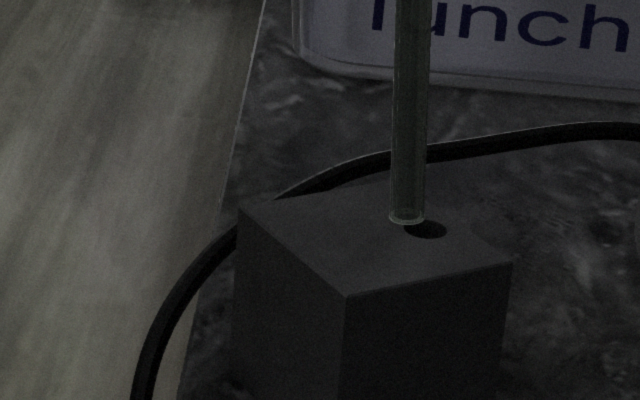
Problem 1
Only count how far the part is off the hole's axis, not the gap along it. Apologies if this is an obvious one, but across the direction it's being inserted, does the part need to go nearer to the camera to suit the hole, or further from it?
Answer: nearer
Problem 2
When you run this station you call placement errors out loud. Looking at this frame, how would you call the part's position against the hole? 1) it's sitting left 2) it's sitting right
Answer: 1
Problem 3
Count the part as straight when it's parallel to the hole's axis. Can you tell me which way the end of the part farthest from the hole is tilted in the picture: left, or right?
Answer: Left
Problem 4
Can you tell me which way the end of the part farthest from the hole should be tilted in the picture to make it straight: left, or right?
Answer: Right
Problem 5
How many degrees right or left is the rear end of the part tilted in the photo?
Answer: 4° left.
